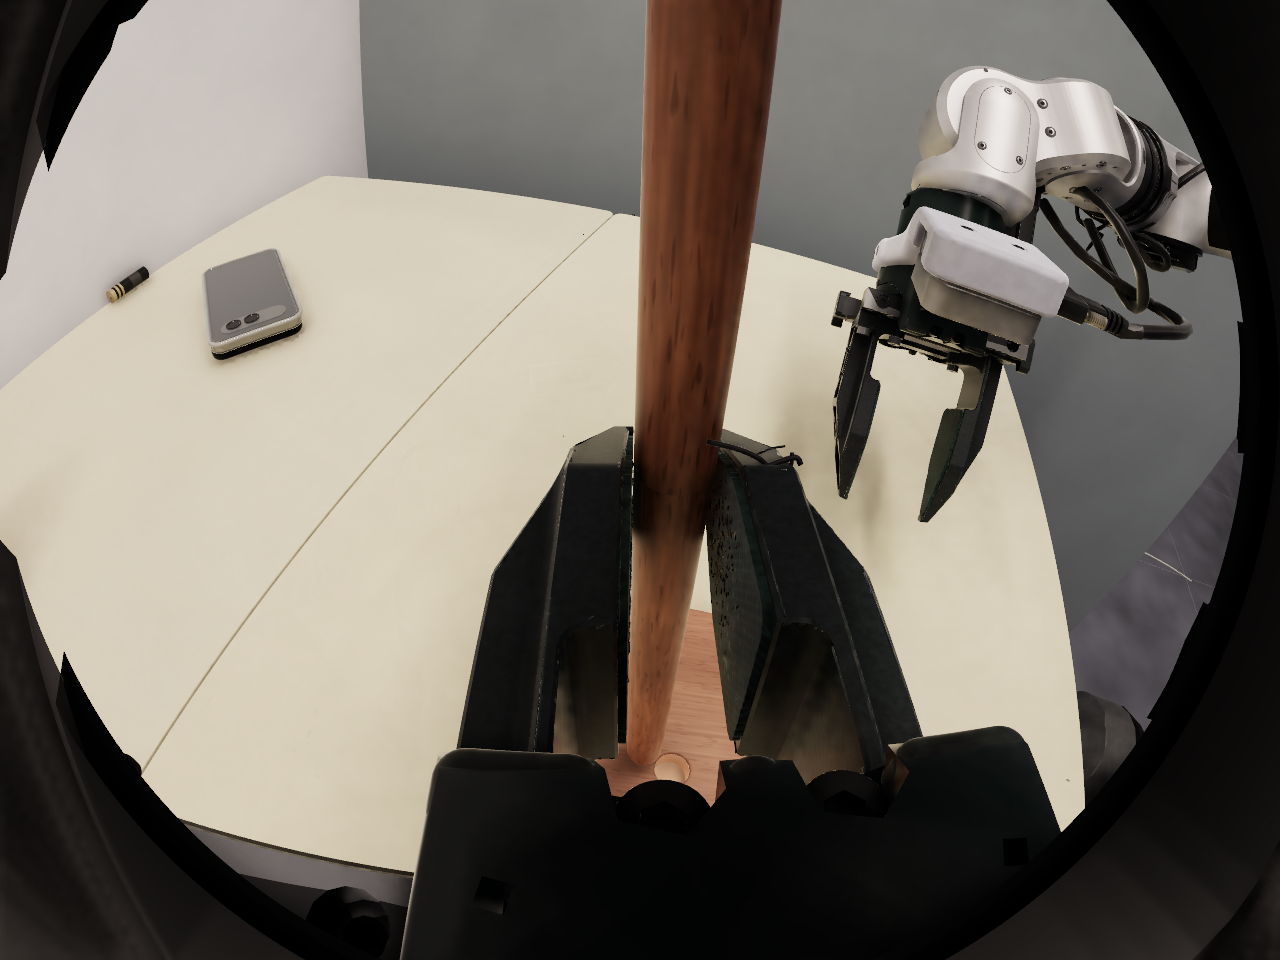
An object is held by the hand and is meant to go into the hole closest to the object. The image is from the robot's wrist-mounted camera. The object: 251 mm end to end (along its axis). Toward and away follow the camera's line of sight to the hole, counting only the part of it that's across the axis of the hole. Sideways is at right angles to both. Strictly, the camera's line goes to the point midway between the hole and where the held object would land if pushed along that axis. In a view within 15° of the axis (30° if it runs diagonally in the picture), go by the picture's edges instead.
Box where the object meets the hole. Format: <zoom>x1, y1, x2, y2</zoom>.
<zoom>560, 660, 720, 820</zoom>
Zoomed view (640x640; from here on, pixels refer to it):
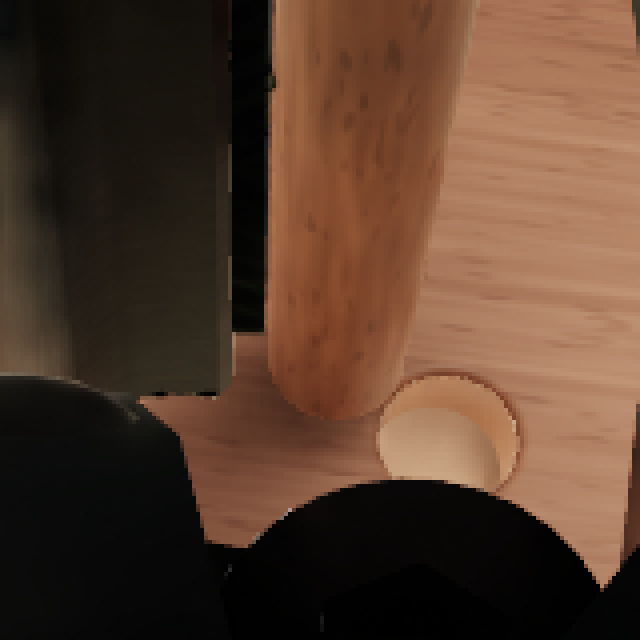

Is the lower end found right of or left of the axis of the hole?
left

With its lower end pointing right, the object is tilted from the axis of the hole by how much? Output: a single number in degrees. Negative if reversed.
3

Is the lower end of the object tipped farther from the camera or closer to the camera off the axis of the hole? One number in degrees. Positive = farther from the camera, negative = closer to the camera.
6

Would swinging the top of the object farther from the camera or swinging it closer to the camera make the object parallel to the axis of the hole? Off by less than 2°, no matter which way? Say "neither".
farther
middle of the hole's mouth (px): (449, 436)
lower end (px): (336, 357)
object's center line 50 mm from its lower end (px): (358, 173)
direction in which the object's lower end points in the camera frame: [-0.02, 0.64, 0.76]
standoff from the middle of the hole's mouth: 6 mm
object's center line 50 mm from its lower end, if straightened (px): (414, 119)
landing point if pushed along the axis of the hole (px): (329, 379)
